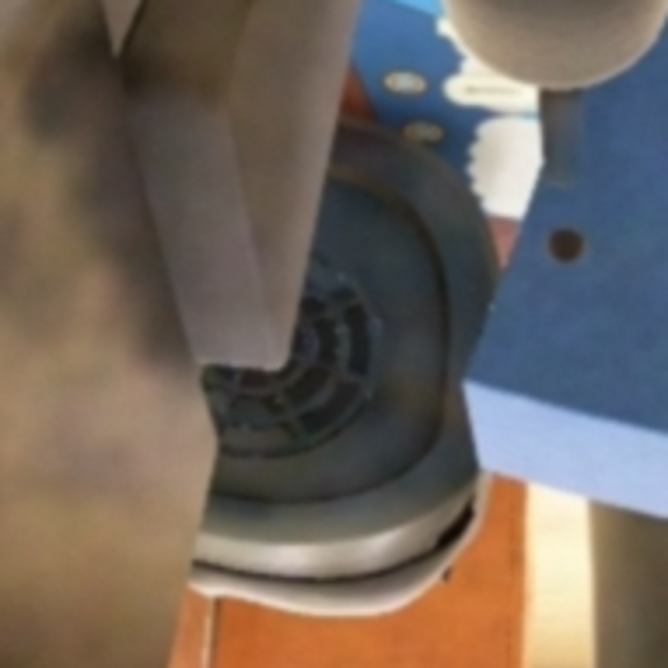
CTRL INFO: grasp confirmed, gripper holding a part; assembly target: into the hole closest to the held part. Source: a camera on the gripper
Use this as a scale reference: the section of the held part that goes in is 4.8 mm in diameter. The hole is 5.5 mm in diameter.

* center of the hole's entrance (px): (566, 245)
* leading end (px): (563, 185)
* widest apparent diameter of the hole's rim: 38 px
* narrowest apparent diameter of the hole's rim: 33 px
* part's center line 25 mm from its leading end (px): (562, 138)
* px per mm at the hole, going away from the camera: 6.1
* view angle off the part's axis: 13 degrees
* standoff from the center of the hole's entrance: 25 mm
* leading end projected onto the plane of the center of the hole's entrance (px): (562, 255)
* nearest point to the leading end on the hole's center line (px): (568, 174)
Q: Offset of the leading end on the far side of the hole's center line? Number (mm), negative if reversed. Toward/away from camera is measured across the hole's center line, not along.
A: -2
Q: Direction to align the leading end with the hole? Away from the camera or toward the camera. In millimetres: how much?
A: 2 mm away
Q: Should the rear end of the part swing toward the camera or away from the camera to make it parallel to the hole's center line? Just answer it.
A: away
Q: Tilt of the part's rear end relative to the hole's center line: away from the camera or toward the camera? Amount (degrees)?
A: 12 degrees toward
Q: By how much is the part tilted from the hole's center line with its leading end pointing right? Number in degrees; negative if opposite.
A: 1
